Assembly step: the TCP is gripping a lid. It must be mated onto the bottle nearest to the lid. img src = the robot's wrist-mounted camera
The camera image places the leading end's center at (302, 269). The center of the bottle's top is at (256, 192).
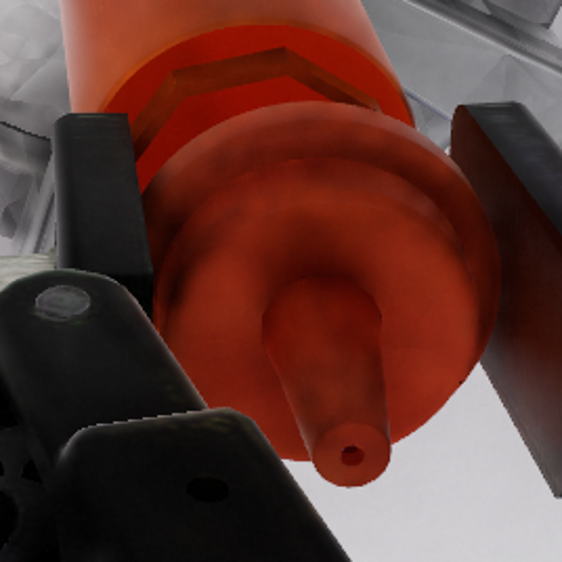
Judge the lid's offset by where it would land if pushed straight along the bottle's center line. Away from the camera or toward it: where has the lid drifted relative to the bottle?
Away from it
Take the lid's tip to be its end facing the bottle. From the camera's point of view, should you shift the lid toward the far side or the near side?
The near side
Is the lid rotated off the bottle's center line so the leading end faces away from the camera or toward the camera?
Away
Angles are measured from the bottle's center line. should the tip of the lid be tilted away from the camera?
no
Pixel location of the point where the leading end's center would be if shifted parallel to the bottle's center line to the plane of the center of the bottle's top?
(280, 206)
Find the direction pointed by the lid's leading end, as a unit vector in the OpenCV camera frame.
[0.01, -0.32, 0.95]
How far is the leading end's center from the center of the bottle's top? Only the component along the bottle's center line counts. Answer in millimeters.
11.5 mm
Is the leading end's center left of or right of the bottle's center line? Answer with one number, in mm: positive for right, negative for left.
1.9
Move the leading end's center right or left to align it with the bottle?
Left
